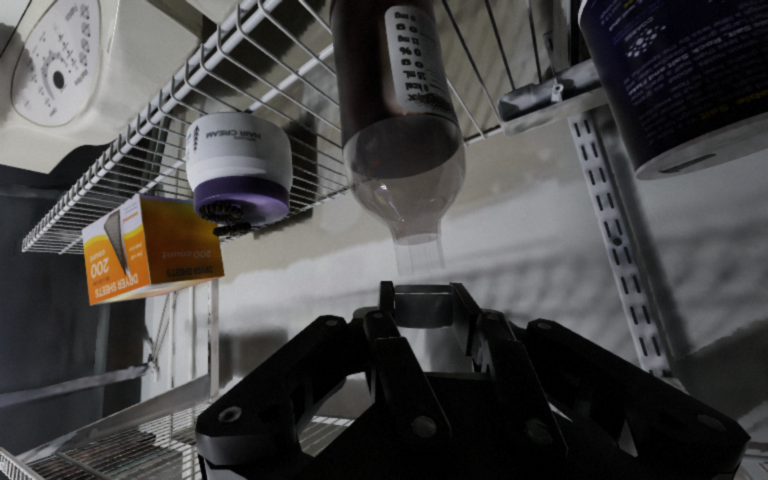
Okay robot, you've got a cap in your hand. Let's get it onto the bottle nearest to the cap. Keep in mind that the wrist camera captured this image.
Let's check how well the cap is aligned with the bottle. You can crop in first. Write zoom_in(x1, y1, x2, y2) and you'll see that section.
zoom_in(370, 240, 470, 340)
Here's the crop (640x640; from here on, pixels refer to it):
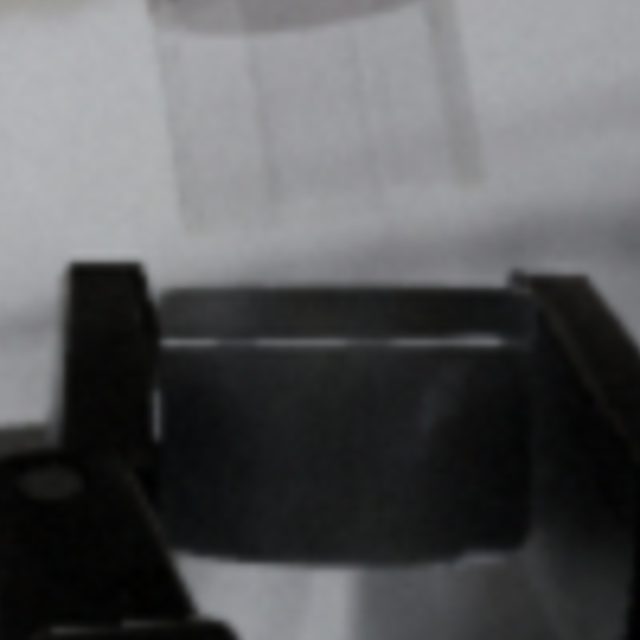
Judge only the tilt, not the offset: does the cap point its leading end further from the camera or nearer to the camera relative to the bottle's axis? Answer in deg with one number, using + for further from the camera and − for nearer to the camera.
0
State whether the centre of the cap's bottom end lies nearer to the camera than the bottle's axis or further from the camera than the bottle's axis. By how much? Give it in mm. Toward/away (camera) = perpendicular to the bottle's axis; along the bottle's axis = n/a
Unclear from this view: probably between 8.0 mm nearer and 16.0 mm further. I'd look again from closer, or from another side.
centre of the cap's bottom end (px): [342, 291]
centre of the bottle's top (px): [332, 211]
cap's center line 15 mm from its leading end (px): [346, 478]
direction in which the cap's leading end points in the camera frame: [0.01, -0.98, 0.19]
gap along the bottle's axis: 6.7 mm
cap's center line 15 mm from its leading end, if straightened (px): [371, 477]
